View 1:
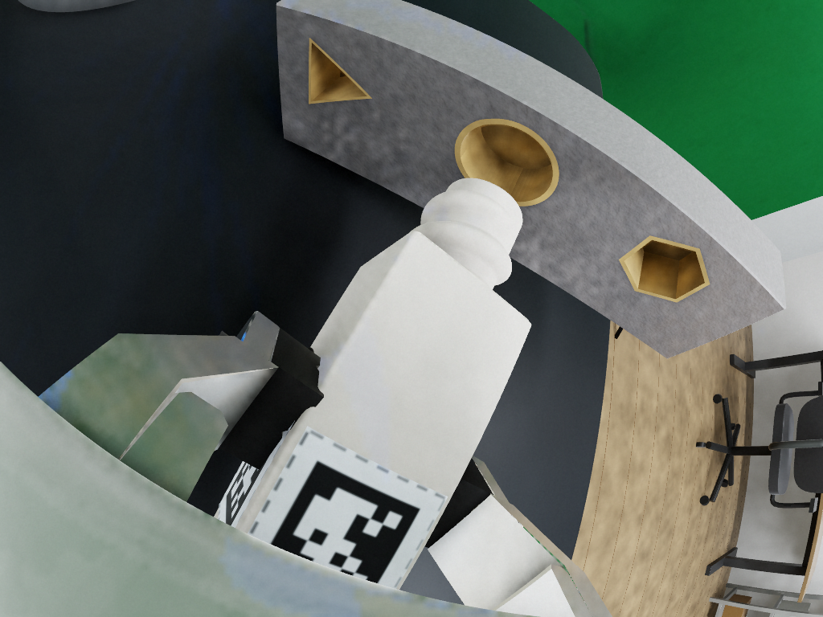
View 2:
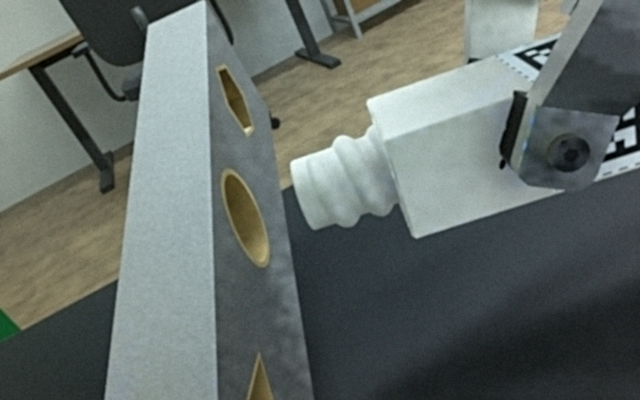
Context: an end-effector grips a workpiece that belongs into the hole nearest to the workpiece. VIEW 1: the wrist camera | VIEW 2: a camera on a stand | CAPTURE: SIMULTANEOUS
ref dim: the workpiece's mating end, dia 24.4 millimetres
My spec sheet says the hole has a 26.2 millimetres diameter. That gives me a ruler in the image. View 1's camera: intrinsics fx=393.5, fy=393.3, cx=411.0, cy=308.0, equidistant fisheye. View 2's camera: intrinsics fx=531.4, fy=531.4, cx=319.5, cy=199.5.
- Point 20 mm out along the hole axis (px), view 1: (478, 214)
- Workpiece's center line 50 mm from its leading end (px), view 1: (383, 394)
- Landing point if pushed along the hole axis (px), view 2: (247, 217)
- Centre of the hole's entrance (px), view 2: (246, 217)
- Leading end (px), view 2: (302, 196)
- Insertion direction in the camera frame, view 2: [-0.92, 0.35, 0.16]

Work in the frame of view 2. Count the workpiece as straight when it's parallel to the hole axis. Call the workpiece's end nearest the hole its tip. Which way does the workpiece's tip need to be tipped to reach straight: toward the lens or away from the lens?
Away from the lens, by 3°.
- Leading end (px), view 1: (484, 207)
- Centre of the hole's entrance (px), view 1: (505, 165)

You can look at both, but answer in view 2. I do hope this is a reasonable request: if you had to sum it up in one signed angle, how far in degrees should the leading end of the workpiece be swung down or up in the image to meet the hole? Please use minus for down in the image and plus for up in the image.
-3°

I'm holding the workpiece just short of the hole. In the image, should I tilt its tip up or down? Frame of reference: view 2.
Down
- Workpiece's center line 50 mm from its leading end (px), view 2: (478, 137)
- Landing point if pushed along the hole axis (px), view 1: (506, 167)
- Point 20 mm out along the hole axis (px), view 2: (312, 192)
